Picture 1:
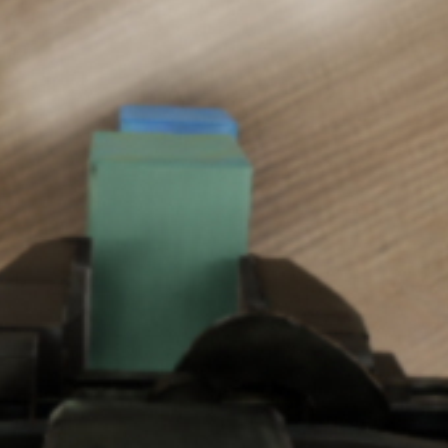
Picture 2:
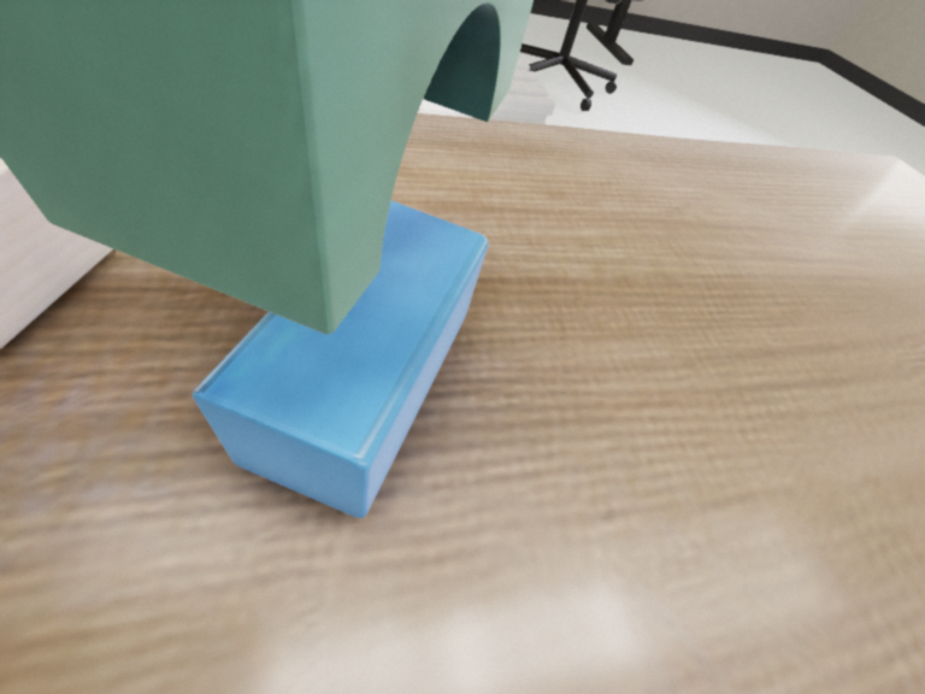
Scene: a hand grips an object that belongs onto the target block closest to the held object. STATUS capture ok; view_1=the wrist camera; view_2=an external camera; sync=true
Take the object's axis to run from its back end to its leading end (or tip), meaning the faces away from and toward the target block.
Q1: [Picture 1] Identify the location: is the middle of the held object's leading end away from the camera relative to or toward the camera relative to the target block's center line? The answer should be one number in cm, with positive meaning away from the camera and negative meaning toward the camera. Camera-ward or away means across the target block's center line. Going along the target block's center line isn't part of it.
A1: -0.18
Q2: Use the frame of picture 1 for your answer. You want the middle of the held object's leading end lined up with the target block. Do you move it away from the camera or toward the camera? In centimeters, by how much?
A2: away, 0.18 cm
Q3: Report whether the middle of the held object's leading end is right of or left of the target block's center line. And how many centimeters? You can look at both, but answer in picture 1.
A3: left, 0.42 cm
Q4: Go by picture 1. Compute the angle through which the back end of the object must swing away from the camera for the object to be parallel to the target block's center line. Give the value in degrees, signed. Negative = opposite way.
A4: -2
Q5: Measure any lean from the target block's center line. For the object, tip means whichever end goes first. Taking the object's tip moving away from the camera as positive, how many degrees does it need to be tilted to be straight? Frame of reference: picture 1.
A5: 2°
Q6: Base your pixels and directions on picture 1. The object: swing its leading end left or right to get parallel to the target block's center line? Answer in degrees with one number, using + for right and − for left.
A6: 0
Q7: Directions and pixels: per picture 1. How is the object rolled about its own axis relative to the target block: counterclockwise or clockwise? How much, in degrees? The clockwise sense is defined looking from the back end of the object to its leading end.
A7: 0°
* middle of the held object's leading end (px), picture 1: [156, 270]
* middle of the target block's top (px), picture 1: [172, 240]
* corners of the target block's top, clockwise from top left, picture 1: [119, 117], [238, 123], [222, 359], [107, 356]
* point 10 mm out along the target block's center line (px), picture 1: [173, 252]
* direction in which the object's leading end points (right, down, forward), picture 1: [-0.09, -0.16, 0.98]
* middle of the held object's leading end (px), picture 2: [349, 139]
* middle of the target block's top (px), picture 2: [372, 295]
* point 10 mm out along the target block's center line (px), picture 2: [372, 255]
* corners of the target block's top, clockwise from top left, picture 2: [377, 192], [491, 235], [364, 470], [184, 391]
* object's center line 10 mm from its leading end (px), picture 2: [344, 57]
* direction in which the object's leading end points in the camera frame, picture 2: [-0.17, 0.57, 0.80]
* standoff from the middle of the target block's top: 2.79 cm
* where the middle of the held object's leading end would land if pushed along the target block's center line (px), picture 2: [354, 283]
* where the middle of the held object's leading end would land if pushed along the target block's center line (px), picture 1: [155, 235]
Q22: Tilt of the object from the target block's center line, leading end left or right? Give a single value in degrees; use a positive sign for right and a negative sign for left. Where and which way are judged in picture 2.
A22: 1
